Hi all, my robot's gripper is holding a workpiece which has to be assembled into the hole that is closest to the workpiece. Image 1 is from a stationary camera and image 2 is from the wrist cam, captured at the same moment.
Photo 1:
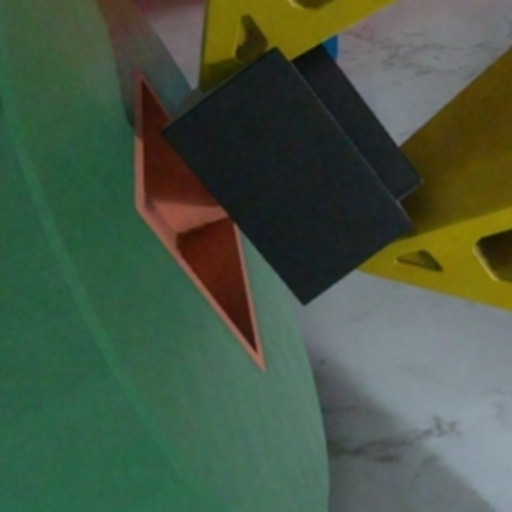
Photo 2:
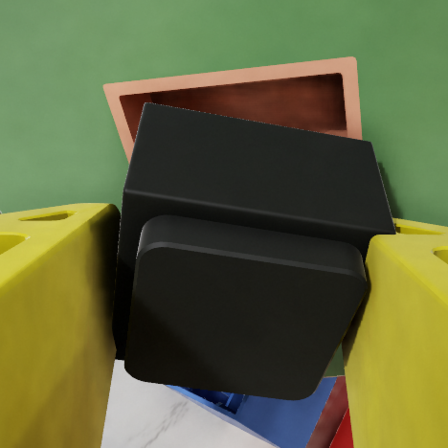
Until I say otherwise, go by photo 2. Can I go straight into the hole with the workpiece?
Not yet. Tilt the workpiece's tail end 11.4 degrees left, pivoting on its leading end. Roll it 22.6 degrees counterclockwise, as seen from its tail end. Then slide it straight in.
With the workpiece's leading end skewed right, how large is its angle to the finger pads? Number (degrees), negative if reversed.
0.0
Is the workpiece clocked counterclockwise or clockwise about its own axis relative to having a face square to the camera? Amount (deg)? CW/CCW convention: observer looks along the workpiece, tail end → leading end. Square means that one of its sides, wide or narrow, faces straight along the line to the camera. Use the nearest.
10.5 degrees clockwise
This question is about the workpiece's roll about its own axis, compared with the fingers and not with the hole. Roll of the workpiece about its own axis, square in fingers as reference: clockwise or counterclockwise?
clockwise
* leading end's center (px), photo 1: [238, 189]
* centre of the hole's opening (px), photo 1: [197, 211]
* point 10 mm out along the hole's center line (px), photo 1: [254, 184]
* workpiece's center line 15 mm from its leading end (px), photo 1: [314, 132]
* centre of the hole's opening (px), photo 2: [244, 182]
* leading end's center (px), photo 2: [238, 210]
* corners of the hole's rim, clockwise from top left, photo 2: [118, 95], [342, 72], [358, 261], [173, 263]
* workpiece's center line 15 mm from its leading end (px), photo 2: [236, 281]
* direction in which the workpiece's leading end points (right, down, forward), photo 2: [0.03, -0.68, 0.73]
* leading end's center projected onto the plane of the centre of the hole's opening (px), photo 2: [247, 183]
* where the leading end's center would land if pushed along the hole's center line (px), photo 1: [196, 209]
